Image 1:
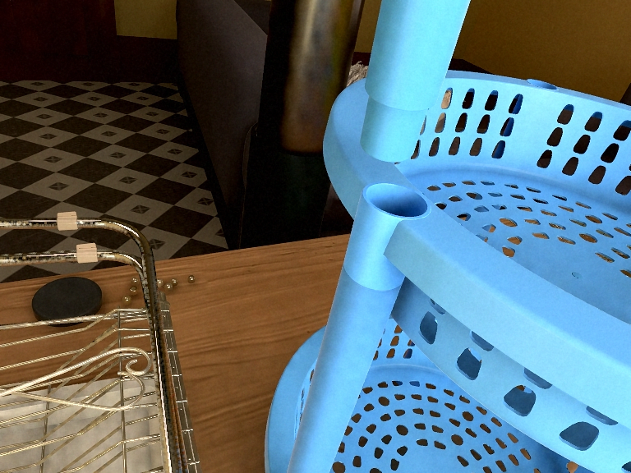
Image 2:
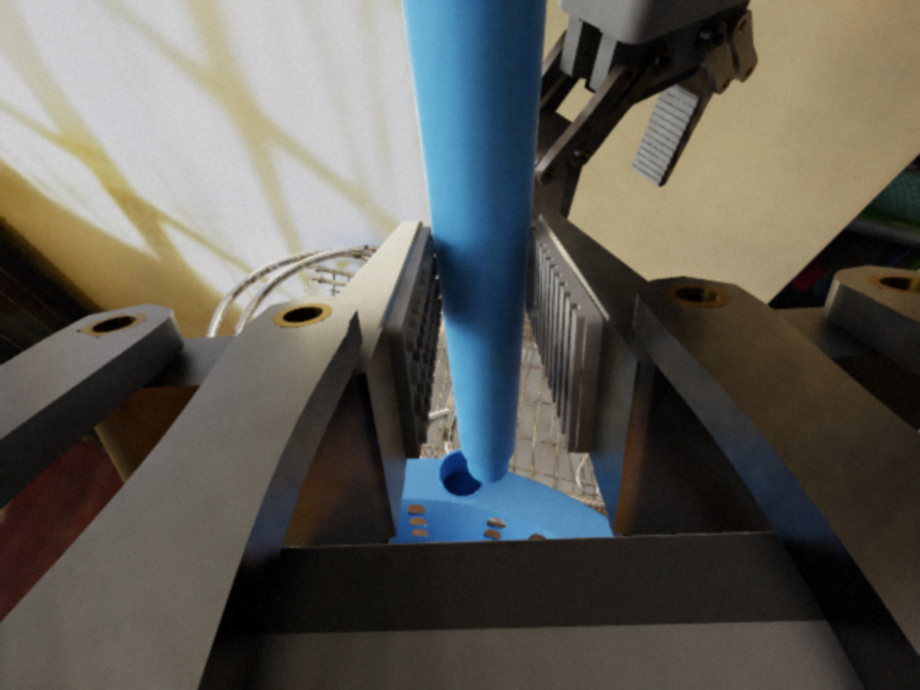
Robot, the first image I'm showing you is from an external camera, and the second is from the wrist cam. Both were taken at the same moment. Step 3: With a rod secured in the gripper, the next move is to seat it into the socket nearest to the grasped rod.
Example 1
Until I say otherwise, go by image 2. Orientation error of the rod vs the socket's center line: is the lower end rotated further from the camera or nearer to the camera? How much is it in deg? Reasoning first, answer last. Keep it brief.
If it were straight, the rod would be seen about 19° from end-on
It's seen about 25° from end-on
Its top leans 25 - 19 = 6° further from the camera, so its lower end points nearer to the camera
So: nearer, 6 deg
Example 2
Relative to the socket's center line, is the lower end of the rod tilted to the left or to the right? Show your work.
Lower end at (488, 464)
50 mm back along its center line: (486, 396)
If it were straight, that would be at (500, 413)
The difference has a component of 16.0 px to the left
At about 3.08 px/mm, that's 16.0 / 3.08 = 5.2 mm
Its top leans asin(5.2 / 50) = 6° that way, so its lower end points to the right
So: right
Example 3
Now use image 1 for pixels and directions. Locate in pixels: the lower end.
(386, 147)
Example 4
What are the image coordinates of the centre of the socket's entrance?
(396, 199)
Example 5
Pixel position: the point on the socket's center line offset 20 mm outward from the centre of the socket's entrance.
(415, 141)
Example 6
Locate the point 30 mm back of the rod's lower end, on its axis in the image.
(411, 52)
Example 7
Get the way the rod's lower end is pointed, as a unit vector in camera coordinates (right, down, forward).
[-0.12, 0.72, 0.68]
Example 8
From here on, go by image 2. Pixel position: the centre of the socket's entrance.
(462, 473)
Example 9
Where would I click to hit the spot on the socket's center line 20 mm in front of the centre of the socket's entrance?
(463, 458)
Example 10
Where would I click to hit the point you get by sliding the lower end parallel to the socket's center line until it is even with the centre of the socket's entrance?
(486, 473)
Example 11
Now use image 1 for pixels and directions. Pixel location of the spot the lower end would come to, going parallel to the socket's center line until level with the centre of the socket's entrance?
(376, 183)
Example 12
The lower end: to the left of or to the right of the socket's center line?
left
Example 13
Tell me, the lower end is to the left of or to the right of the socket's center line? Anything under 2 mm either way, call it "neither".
left
